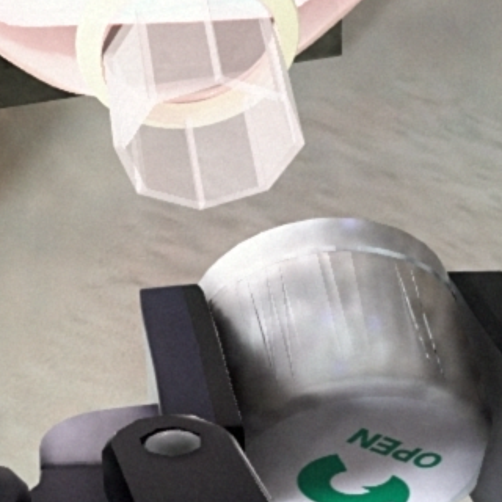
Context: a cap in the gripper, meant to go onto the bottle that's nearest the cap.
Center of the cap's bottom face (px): (315, 307)
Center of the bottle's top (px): (210, 146)
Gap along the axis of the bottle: 29.8 mm
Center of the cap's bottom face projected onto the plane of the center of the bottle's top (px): (275, 127)
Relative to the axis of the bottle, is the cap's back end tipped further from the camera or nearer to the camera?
Nearer
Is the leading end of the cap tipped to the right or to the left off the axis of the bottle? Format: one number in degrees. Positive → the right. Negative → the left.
1
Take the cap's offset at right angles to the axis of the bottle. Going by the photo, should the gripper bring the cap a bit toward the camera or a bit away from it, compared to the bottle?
A bit away from the camera, 1.0 mm.
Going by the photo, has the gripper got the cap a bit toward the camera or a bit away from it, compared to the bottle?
A bit toward the camera, 1.0 mm.
